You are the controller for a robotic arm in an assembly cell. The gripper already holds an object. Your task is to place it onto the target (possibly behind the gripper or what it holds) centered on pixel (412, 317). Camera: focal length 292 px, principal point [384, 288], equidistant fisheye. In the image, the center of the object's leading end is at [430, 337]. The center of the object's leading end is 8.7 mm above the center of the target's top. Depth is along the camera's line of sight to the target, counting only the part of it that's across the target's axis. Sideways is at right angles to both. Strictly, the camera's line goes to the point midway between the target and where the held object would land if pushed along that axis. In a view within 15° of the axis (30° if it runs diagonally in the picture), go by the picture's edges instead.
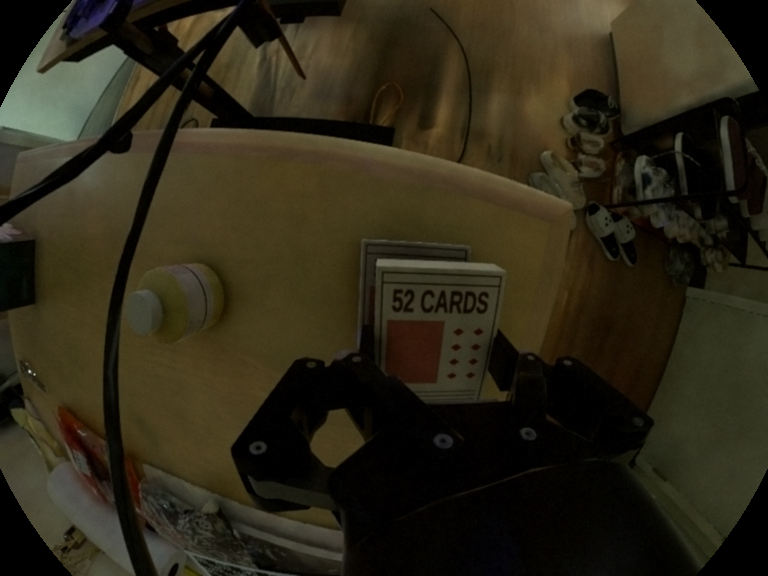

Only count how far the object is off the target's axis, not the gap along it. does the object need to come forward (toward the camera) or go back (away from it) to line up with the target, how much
forward, 13 mm
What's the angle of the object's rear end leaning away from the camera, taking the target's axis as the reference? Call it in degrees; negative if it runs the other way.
8
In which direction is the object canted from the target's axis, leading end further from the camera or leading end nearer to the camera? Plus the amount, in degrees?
nearer, 8 degrees
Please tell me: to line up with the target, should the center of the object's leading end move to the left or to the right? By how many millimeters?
left, 6 mm
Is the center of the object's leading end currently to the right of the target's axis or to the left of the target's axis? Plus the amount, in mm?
right, 6 mm
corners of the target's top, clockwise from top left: [361, 238], [471, 245], [457, 386], [356, 383]
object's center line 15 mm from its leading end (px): [435, 349]
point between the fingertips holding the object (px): [429, 338]
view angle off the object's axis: 28 degrees
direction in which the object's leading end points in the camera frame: [-0.01, -0.29, 0.96]
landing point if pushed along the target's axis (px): [428, 333]
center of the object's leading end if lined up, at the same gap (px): [413, 321]
